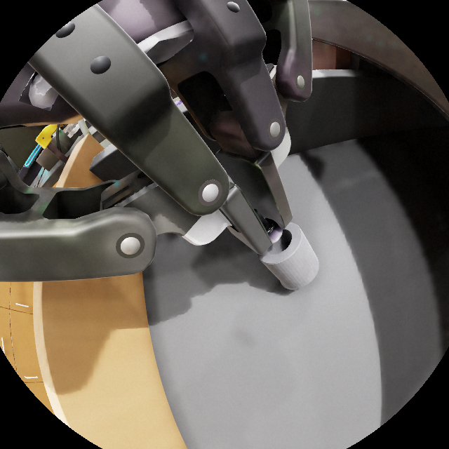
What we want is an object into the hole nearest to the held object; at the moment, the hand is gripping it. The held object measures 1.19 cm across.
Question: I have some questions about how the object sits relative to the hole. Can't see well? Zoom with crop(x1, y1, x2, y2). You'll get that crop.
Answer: crop(230, 180, 330, 280)
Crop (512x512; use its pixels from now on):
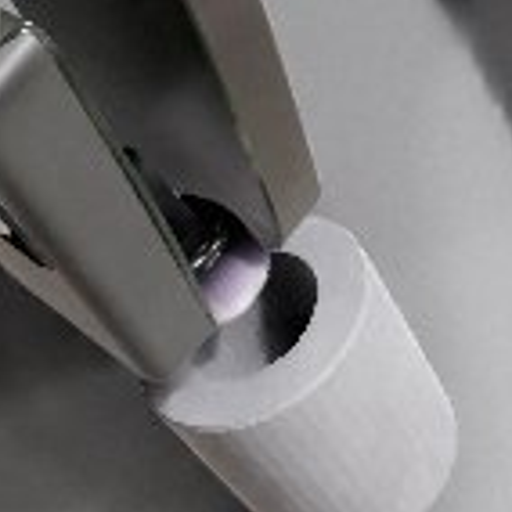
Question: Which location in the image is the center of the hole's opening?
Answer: (245, 313)
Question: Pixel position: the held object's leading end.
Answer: (222, 288)
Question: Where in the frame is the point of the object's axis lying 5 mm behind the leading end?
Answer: (190, 253)
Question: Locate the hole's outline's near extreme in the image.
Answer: (280, 357)
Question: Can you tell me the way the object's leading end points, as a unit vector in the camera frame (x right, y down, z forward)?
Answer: [0.69, 0.64, 0.35]
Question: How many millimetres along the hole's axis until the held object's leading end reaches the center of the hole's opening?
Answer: 2 mm
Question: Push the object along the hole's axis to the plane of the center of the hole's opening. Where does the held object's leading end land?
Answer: (235, 305)
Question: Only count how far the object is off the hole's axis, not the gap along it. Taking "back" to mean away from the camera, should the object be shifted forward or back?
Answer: forward
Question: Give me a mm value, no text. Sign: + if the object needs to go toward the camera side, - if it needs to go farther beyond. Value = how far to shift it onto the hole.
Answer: 2
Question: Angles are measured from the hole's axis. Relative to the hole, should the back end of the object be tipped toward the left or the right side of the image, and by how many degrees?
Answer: Toward the right side, 3.5 degrees
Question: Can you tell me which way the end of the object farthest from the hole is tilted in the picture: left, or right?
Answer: Left
